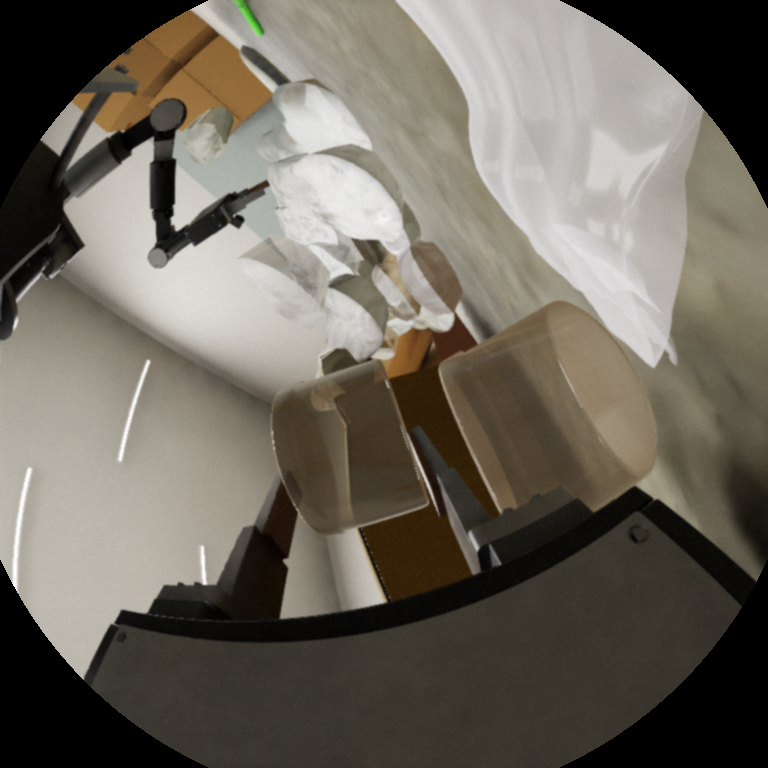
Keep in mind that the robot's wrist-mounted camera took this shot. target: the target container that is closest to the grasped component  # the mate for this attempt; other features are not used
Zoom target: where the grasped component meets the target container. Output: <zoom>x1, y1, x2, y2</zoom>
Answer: <zoom>130, 250, 530, 650</zoom>
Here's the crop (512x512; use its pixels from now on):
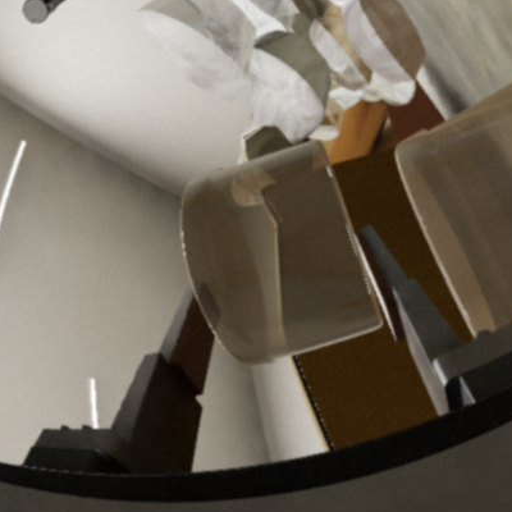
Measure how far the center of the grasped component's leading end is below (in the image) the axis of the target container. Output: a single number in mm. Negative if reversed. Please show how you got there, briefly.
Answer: Leading end at (352, 232), target container at (457, 261)
Gap along the axis ≈ 39.1 mm
Pushed straight on, it lands at (428, 191)
Its miss has a component of 75.7 px up in the image
Scale that way ≈ 2.52 px/mm
Offset = 75.7 / 2.52 = 30.0 mm
Answer: -30.0
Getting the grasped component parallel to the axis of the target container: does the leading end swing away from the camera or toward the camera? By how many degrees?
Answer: Toward, 20°
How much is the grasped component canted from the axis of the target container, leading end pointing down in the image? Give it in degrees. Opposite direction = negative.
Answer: +7
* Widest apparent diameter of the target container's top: 261 px
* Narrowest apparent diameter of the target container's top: 30 px
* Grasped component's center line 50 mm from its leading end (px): (250, 264)
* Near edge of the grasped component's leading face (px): (352, 225)
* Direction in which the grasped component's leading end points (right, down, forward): [0.95, -0.32, -0.01]
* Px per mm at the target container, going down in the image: 2.7
